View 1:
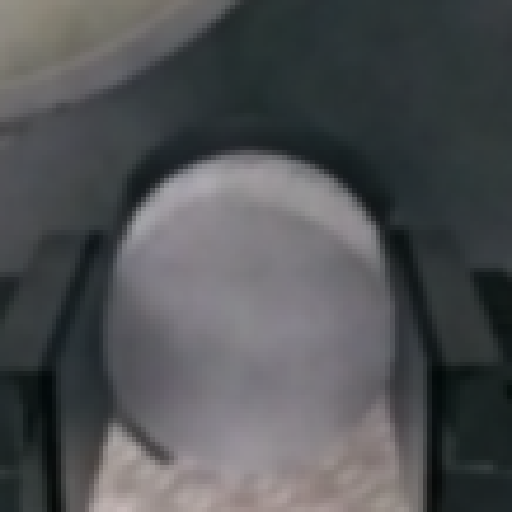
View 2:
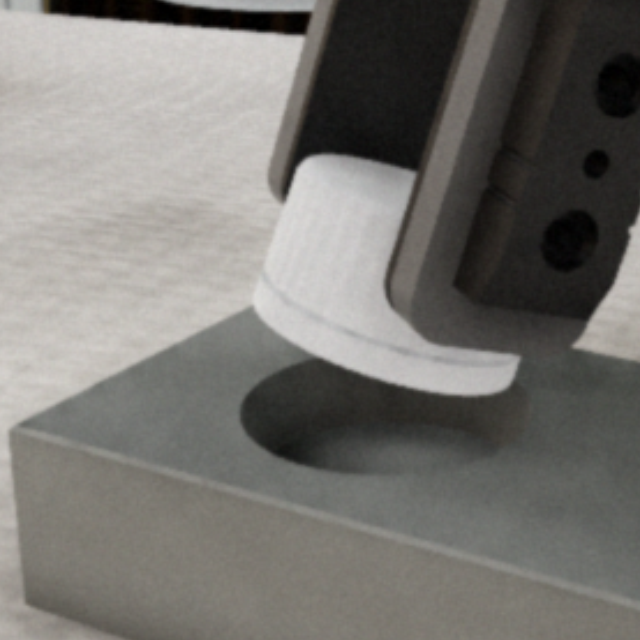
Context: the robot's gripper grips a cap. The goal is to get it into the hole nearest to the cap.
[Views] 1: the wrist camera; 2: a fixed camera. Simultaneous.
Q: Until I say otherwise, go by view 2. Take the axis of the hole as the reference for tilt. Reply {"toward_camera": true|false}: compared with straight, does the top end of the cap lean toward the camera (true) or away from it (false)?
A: {"toward_camera": false}
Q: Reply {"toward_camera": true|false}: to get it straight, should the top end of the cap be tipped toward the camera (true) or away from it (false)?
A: {"toward_camera": true}
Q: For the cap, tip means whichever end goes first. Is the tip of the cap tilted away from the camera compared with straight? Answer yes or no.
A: no
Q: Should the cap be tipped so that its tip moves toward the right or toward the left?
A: Its tip should move toward the right.
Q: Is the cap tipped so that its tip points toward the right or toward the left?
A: Its tip points toward the left.
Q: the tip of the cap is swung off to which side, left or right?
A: left
